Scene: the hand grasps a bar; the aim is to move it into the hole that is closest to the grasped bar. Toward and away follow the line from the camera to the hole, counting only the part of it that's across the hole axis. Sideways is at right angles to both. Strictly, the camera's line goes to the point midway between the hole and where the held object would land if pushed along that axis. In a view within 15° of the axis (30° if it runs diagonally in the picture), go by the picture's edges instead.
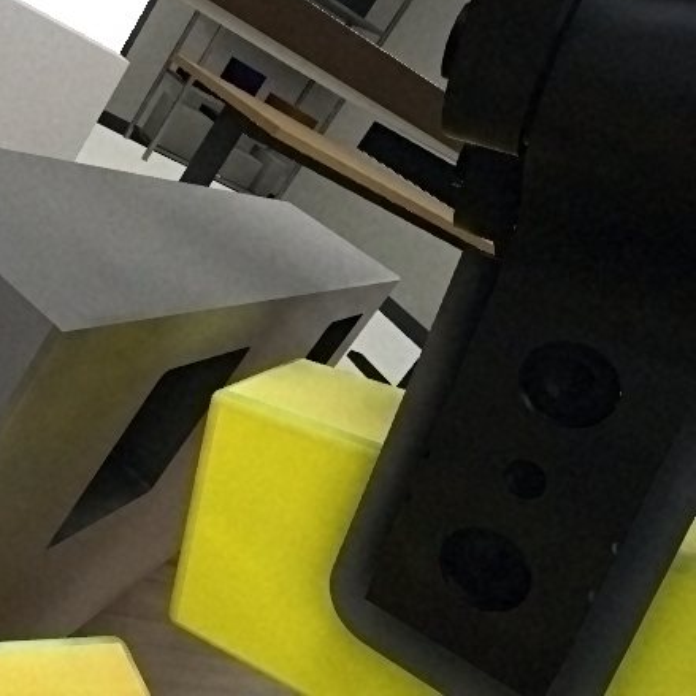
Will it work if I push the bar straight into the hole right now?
No. Swing the bar's tail end 19° toward the bottom of the picture and 12° away from the viewer, pivoting on its leading end. Turn it 2° clockwise, as seen from its tail end. Shift the bar 3.8 mm toward the bottom of the picture and 2.3 mm away from the viewer. Then push it straight in.
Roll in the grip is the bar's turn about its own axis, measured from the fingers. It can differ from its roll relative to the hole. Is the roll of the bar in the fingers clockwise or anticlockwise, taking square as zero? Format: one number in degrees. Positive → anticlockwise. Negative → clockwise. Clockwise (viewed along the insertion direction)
1
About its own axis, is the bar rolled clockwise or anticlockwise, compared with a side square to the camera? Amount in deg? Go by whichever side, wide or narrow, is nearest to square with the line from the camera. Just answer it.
Anticlockwise, 23°
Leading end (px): (235, 474)
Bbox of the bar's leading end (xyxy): [162, 353, 295, 620]
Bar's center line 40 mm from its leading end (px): (589, 619)
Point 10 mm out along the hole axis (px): (211, 491)
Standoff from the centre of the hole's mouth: 11.2 mm
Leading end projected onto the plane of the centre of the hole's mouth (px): (171, 416)
